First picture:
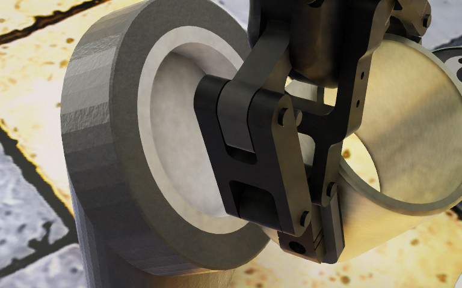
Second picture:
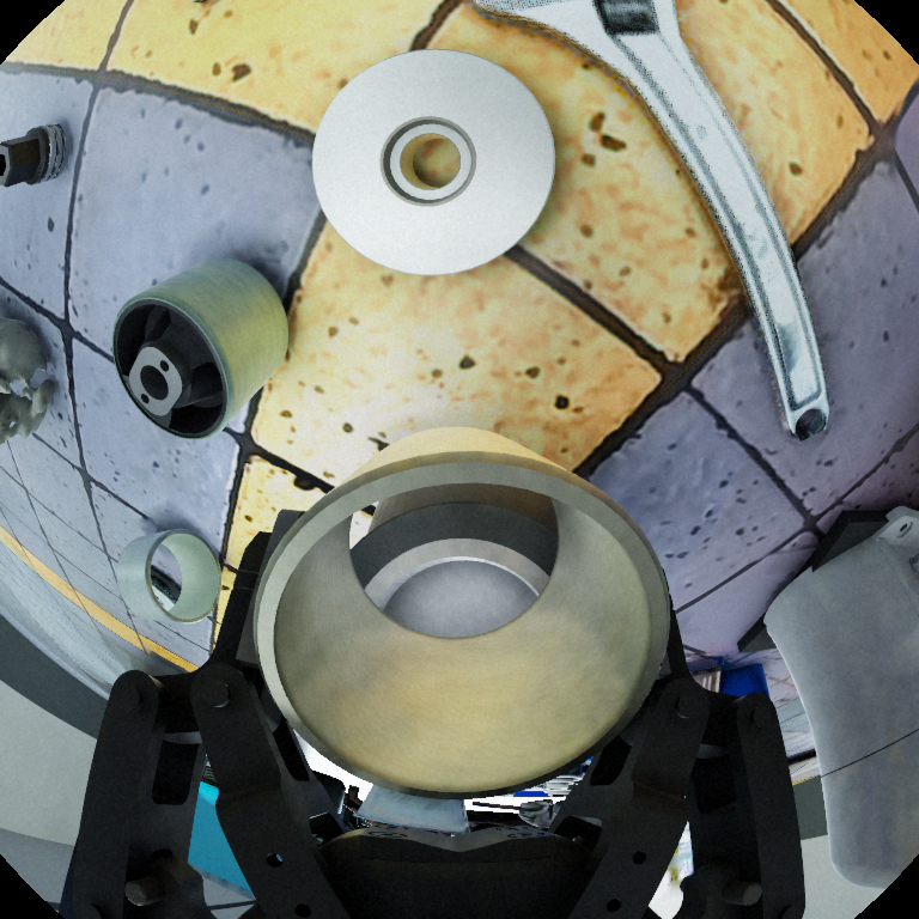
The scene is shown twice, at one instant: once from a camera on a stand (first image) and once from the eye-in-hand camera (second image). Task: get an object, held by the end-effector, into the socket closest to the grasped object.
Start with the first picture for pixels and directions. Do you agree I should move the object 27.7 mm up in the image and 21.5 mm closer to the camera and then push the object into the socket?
Not yet. Tilt the object's rear end 15° down in the image and 23° farther from the camera, pivoting on its leading end. Then make that move, and guide it straight in.
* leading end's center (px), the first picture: (314, 178)
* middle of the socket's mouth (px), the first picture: (209, 128)
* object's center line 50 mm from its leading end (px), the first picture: (384, 130)
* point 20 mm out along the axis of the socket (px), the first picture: (250, 119)
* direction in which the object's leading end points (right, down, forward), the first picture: [-0.42, 0.37, 0.83]
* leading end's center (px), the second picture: (454, 547)
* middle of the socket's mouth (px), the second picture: (459, 654)
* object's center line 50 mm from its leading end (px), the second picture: (463, 640)
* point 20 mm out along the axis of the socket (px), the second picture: (453, 663)
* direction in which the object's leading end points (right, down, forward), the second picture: [-0.04, -0.13, 0.99]
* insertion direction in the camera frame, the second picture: [0.10, 0.32, 0.94]
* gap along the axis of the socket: 28.7 mm
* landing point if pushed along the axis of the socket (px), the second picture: (463, 556)
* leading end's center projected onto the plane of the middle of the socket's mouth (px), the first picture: (255, 189)
